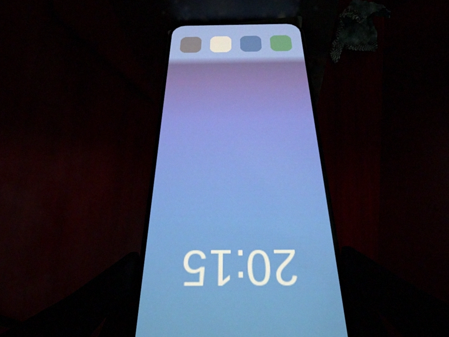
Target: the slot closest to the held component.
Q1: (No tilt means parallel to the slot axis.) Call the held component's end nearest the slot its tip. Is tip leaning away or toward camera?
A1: toward
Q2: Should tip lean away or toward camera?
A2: away
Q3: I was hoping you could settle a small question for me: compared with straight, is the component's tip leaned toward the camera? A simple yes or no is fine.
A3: Yes
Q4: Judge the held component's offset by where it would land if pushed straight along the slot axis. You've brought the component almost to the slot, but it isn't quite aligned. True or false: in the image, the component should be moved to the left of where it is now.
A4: True
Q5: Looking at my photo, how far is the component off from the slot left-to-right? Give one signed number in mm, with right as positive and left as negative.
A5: +1 mm
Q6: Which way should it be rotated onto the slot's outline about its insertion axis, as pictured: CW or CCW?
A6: CCW
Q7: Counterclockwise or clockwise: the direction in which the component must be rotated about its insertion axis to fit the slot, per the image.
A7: counterclockwise
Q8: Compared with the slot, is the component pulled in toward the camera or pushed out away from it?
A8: Pulled in
